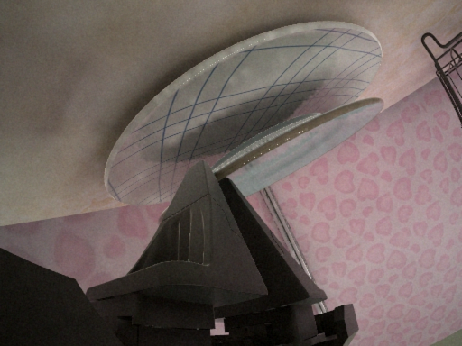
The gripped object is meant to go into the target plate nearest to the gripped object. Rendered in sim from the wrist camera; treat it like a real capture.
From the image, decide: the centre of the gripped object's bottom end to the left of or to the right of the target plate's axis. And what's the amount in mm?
right, 0.9 mm
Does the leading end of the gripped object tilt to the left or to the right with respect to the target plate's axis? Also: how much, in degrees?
left, 0.5 degrees
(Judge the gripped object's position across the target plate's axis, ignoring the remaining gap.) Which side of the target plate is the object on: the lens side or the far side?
the far side
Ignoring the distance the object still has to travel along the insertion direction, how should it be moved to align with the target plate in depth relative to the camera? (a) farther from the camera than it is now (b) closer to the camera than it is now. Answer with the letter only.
b
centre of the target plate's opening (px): (257, 141)
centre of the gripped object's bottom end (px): (264, 151)
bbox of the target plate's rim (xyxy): [111, 30, 378, 203]
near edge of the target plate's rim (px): (214, 68)
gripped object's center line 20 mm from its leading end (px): (275, 170)
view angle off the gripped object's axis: 78.6 degrees
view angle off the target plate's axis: 75.5 degrees
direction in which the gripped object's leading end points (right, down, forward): [-0.45, -0.87, 0.19]
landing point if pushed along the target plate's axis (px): (260, 144)
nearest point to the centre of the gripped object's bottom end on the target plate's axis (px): (261, 148)
